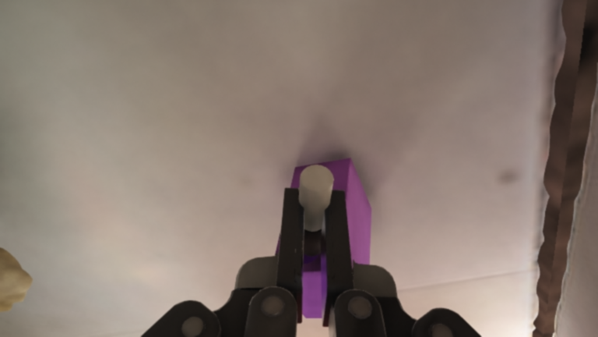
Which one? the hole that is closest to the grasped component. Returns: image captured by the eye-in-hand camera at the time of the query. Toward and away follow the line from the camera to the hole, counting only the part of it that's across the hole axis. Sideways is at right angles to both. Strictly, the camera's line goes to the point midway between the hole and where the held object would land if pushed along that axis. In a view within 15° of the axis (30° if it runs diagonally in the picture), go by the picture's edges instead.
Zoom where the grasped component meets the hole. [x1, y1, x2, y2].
[250, 190, 360, 300]
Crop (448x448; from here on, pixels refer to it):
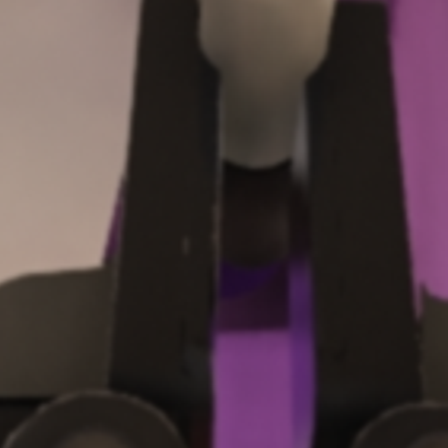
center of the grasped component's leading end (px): x=251, y=223
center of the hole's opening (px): x=233, y=249
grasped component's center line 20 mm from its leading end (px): x=253, y=117
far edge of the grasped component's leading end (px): x=228, y=181
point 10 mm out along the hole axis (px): x=194, y=190
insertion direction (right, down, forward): [0.37, 0.68, 0.63]
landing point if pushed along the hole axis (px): x=263, y=242
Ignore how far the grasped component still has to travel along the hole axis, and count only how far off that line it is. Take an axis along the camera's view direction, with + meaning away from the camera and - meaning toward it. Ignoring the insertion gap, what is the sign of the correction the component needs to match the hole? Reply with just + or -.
+
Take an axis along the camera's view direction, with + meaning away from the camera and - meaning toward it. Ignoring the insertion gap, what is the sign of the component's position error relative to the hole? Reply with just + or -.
-
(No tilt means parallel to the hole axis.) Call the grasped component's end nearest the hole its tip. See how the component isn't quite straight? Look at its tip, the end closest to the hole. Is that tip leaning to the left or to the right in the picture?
Left
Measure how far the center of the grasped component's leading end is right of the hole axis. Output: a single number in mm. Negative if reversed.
3
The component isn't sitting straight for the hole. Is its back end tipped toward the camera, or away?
Toward
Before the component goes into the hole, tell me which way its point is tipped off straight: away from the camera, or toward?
Away
